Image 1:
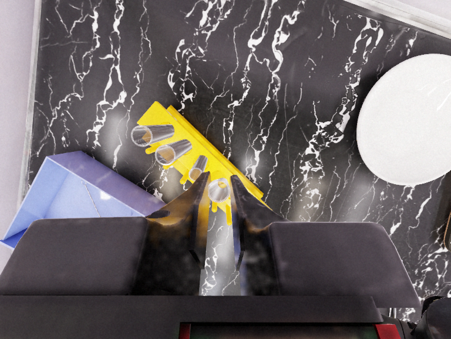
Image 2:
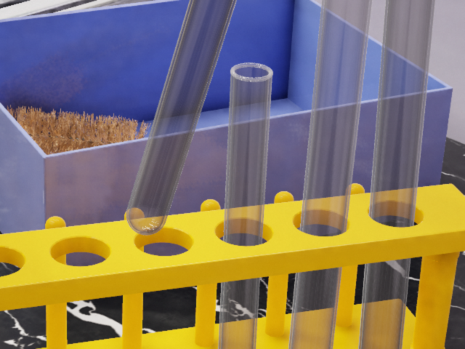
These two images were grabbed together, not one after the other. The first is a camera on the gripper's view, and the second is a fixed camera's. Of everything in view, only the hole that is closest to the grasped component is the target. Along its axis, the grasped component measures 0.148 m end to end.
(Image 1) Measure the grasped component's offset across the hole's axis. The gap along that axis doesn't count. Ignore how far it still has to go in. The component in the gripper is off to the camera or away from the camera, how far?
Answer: Away from the camera, 5.6 mm.
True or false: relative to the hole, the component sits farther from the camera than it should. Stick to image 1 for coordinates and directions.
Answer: True
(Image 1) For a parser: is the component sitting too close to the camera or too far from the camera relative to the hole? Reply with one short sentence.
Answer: It is too far from the camera.
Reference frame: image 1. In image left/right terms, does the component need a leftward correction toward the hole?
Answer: Yes
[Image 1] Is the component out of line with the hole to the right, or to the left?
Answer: right
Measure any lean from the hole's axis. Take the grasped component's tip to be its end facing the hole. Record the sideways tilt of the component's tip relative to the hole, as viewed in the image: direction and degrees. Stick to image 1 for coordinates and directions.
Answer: Right, 2°
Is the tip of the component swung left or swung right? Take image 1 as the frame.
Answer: It's swung right.
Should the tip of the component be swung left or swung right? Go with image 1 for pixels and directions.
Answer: It should be swung left.
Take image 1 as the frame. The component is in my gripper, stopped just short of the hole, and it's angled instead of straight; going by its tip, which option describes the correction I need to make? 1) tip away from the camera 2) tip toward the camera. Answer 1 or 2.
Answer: 2
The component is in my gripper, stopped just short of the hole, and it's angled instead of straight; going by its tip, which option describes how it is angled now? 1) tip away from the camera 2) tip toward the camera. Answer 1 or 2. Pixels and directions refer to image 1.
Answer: 1
